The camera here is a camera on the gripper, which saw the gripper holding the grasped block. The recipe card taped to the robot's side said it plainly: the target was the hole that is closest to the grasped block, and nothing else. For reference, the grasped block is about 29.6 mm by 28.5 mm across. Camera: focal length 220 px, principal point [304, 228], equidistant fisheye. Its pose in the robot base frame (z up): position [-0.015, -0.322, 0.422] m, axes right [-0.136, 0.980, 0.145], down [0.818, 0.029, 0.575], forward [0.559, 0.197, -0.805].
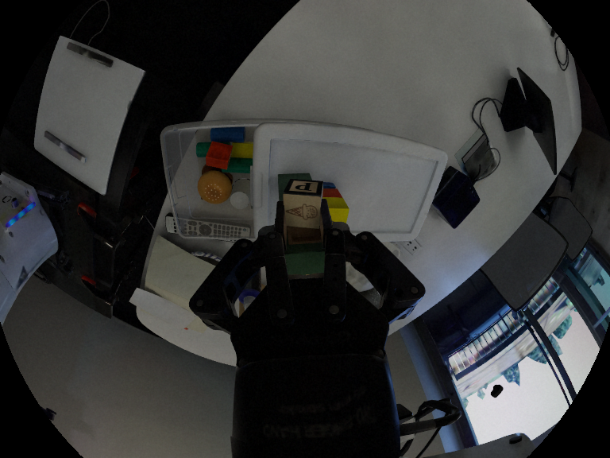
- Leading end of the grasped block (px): [303, 218]
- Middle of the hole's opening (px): [308, 230]
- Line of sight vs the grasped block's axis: 57 deg
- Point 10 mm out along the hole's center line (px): [308, 221]
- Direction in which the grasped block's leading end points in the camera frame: [-0.02, 0.81, 0.58]
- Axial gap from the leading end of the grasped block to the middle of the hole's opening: 13.0 mm
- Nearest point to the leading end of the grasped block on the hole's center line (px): [308, 218]
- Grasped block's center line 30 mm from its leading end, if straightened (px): [304, 187]
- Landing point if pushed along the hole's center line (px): [303, 230]

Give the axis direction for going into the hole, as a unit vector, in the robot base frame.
[0.99, 0.12, 0.00]

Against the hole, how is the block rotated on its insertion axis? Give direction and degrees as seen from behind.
Clockwise 16°

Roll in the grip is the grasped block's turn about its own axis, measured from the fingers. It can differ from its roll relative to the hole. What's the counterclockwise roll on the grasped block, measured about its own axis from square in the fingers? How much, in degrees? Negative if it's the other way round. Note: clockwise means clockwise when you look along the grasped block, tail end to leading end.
-10

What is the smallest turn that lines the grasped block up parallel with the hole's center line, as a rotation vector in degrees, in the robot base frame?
[0, 0, 0]
